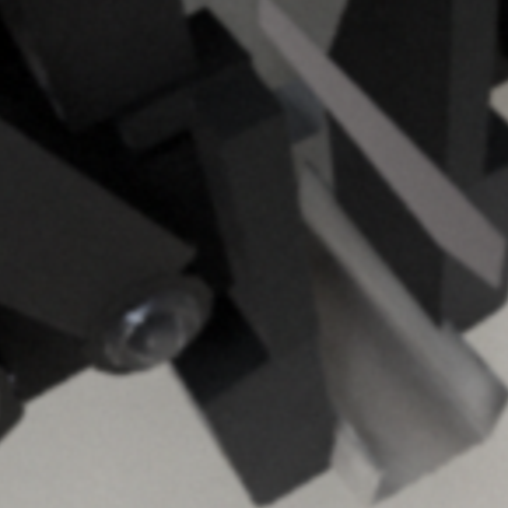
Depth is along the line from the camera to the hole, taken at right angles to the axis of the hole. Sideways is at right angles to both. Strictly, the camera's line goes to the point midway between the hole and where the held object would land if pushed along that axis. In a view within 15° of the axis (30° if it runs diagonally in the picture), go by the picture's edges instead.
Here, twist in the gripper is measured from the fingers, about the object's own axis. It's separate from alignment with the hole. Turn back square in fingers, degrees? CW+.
-13°
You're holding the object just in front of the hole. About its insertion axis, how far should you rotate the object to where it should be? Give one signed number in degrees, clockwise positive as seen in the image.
-7°
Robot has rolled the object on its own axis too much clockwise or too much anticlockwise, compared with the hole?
clockwise
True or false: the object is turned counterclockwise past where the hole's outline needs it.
False
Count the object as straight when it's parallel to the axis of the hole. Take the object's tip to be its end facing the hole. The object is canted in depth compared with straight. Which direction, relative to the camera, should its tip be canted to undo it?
Away from the camera
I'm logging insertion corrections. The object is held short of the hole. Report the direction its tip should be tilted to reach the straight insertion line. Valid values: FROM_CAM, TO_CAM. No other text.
FROM_CAM
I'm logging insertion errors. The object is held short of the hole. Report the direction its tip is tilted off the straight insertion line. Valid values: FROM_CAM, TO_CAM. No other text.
TO_CAM
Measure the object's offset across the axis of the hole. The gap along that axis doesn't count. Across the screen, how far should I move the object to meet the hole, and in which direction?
6 mm to the right
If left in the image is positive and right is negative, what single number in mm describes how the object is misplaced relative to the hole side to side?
+6 mm
